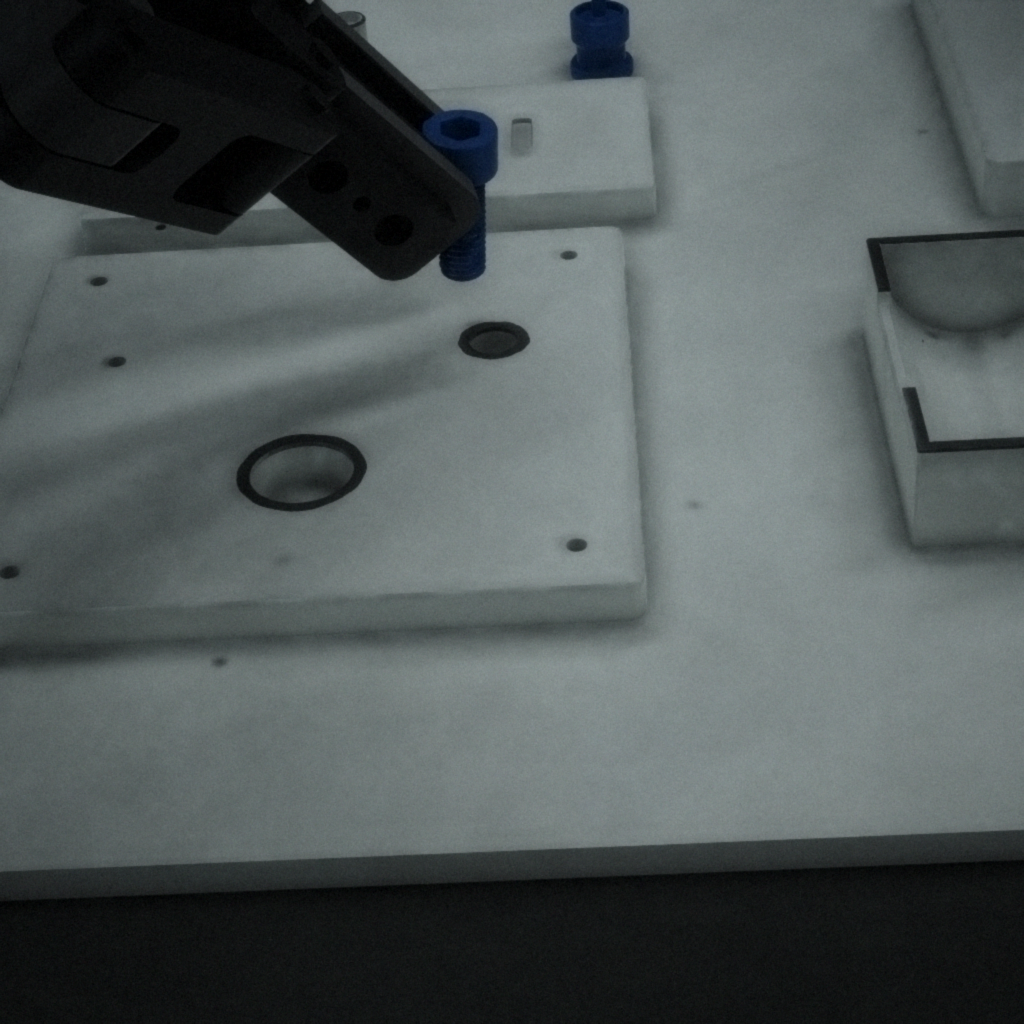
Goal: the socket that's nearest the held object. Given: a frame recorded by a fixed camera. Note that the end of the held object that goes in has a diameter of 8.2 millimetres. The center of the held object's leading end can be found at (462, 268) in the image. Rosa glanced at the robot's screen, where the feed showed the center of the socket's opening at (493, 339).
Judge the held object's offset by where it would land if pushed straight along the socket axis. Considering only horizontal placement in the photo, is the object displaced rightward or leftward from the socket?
It's displaced leftward.

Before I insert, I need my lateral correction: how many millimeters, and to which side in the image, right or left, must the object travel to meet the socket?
4.4 mm, right

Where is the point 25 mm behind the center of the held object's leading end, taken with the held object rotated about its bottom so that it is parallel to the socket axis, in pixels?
(450, 139)

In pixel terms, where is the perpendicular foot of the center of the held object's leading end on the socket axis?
(487, 266)

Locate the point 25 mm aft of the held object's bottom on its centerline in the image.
(460, 145)

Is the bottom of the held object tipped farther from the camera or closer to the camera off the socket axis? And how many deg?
farther, 5 degrees

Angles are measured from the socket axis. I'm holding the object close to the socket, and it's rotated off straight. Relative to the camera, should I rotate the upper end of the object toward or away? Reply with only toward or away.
away

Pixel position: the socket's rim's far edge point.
(492, 326)

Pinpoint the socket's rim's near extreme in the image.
(495, 353)

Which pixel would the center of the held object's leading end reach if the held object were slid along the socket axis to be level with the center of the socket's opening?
(469, 342)

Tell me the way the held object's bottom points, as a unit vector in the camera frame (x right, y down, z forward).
[0.00, 0.75, 0.66]

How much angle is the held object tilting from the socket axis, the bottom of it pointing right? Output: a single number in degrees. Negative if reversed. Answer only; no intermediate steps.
-4

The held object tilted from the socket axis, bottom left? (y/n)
yes

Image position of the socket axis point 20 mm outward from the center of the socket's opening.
(485, 242)
